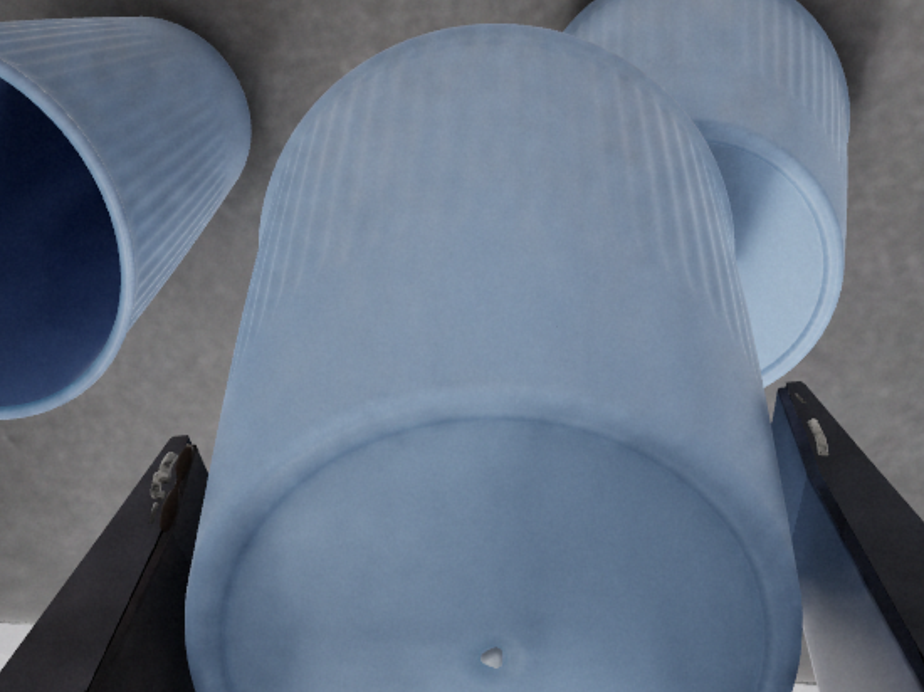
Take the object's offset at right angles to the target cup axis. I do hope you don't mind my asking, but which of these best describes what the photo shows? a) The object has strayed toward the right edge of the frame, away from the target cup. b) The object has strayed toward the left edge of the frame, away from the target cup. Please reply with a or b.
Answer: b
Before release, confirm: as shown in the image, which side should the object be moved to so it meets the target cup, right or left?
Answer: Right
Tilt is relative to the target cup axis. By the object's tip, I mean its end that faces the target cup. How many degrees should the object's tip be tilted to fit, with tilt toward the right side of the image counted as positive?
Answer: 8.4°
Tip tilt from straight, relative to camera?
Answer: 2.7° away from the camera.
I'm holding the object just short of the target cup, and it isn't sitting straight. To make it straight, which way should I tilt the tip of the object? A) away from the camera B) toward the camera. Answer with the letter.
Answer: B
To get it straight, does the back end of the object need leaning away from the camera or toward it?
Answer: Away from the camera
